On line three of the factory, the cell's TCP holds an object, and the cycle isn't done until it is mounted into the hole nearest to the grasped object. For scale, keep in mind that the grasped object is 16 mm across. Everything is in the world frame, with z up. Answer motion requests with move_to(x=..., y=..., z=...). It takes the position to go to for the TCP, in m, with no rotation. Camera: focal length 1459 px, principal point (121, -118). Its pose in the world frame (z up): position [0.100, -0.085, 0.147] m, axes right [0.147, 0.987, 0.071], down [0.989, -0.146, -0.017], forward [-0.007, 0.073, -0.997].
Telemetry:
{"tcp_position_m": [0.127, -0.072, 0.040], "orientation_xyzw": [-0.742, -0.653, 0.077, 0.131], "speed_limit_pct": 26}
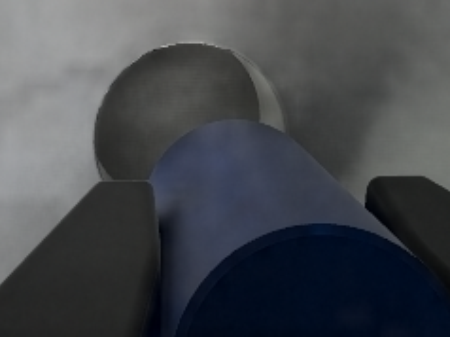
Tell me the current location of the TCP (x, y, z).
[0.127, -0.072, 0.040]

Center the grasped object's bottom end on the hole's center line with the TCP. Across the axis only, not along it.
move_to(x=0.121, y=-0.075, z=0.040)

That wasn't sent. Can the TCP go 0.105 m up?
move_to(x=0.127, y=-0.072, z=0.145)
